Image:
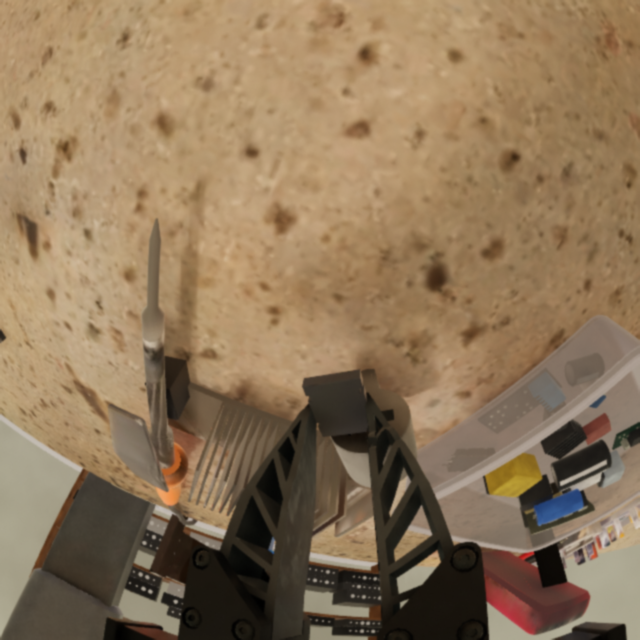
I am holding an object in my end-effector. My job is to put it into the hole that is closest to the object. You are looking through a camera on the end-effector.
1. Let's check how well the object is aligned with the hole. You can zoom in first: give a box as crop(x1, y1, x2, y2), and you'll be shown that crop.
crop(250, 350, 400, 500)
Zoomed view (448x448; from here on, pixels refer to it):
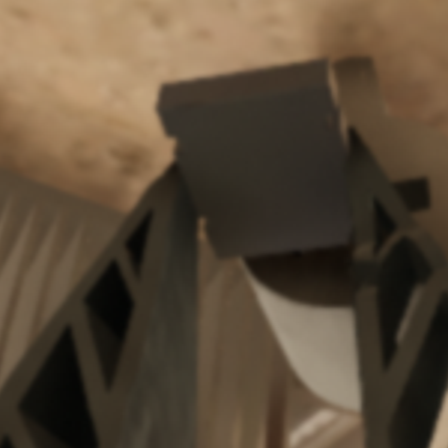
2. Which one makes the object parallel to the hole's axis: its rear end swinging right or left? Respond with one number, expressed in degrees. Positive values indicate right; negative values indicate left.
-3
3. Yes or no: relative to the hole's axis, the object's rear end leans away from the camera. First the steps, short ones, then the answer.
If it were straight, the object would be seen about 39° from end-on
It's seen about 44° from end-on
Its rear end leans 44 - 39 = 5° away from the camera, so its leading end points toward the camera
Answer: Yes
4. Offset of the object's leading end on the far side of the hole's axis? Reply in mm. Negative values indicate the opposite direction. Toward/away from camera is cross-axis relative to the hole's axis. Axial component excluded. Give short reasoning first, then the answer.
Leading end at (296, 254), hole at (353, 204)
Gap along the axis ≈ 0.5 mm
Pushed straight in, it lands at (297, 256)
Its miss has a component of 28.4 px toward the camera
Scale that way ≈ 5.84 px/mm
Offset = 28.4 / 5.84 = 4.9 mm
Answer: -4.9
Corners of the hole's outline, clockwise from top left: (280, 199), (428, 176), (431, 209), (278, 232)
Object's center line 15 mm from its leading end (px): (269, 170)
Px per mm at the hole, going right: 7.7
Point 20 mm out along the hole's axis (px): (318, 99)
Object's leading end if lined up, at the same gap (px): (353, 202)
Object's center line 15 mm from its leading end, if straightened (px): (265, 179)
